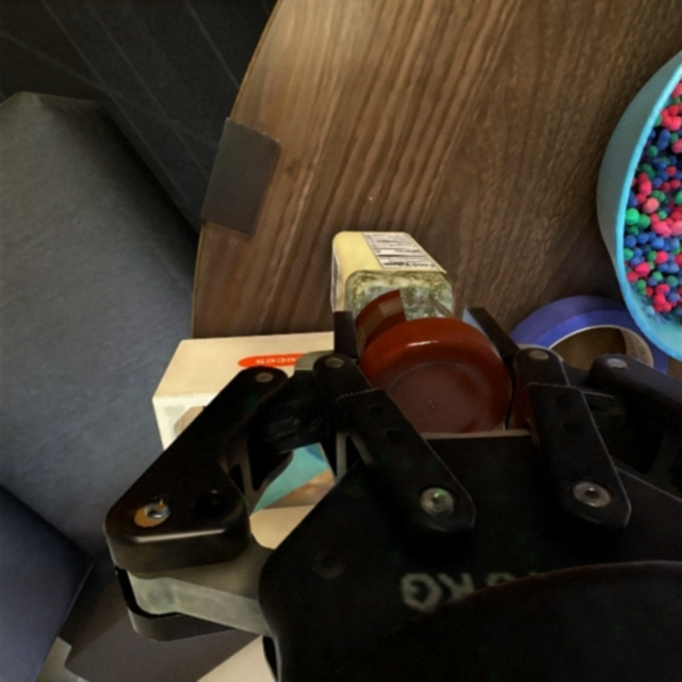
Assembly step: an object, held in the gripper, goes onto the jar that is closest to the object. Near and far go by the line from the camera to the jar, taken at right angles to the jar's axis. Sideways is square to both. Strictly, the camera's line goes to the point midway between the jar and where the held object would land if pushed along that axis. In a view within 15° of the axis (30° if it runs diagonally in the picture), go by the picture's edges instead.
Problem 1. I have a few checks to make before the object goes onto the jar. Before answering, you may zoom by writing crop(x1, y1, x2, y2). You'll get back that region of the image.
crop(230, 190, 520, 480)
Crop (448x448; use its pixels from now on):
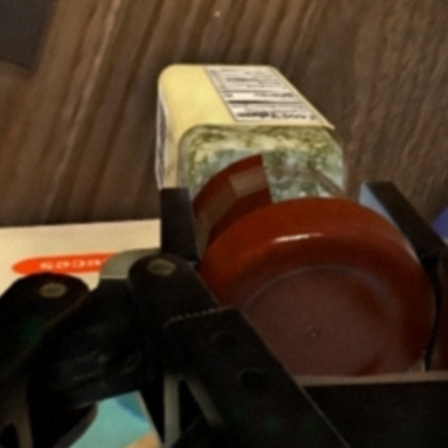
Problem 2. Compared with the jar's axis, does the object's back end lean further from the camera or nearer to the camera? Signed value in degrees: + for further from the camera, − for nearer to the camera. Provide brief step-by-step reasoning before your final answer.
Leading end at (301, 295)
10 mm back along its center line: (312, 327)
If it were straight, that would be at (315, 323)
The difference has a component of 2.3 px further from the camera
At about 4.43 px/mm, that's 2.3 / 4.43 = 0.5 mm
Its back end leans asin(0.5 / 10) = 3° that way, so its leading end points nearer to the camera
Answer: 3
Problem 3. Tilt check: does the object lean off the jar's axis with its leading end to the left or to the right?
right
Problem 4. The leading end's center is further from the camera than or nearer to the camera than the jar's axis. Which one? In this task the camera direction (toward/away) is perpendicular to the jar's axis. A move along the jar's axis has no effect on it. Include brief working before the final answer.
Leading end at (301, 295), jar at (282, 257)
Gap along the axis ≈ 19.9 mm
Pushed straight on, it lands at (278, 250)
Its miss has a component of 8.3 px nearer to the camera
Scale that way ≈ 3.9 px/mm
Offset = 8.3 / 3.9 = 2.1 mm
Answer: nearer
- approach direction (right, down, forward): [-0.10, -0.43, 0.90]
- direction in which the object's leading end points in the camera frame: [-0.04, -0.51, 0.86]
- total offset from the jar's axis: 2.1 mm
